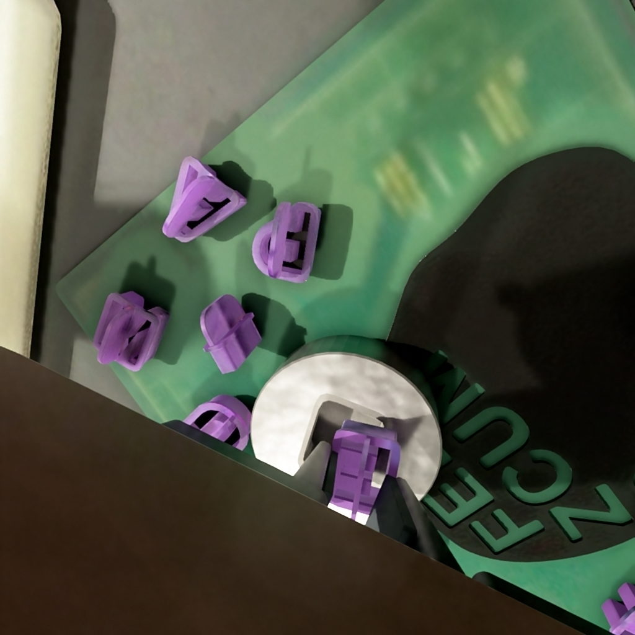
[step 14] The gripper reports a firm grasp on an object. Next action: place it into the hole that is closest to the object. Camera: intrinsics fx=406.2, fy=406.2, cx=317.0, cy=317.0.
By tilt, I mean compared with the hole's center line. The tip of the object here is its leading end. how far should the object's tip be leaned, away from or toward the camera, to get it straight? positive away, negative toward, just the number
-4.3°

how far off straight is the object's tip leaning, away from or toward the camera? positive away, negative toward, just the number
+4.3°

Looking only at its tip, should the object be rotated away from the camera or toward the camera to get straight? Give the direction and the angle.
Toward the camera, 4.3°

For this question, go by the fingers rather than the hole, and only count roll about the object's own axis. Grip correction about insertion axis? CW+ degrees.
+13.7°

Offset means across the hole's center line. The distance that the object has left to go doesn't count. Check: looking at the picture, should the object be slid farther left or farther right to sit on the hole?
Farther left

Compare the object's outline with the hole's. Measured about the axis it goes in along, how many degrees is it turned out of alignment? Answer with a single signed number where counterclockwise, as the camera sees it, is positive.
+10.9 degrees

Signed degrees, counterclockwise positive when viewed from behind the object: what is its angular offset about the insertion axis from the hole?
+10.9
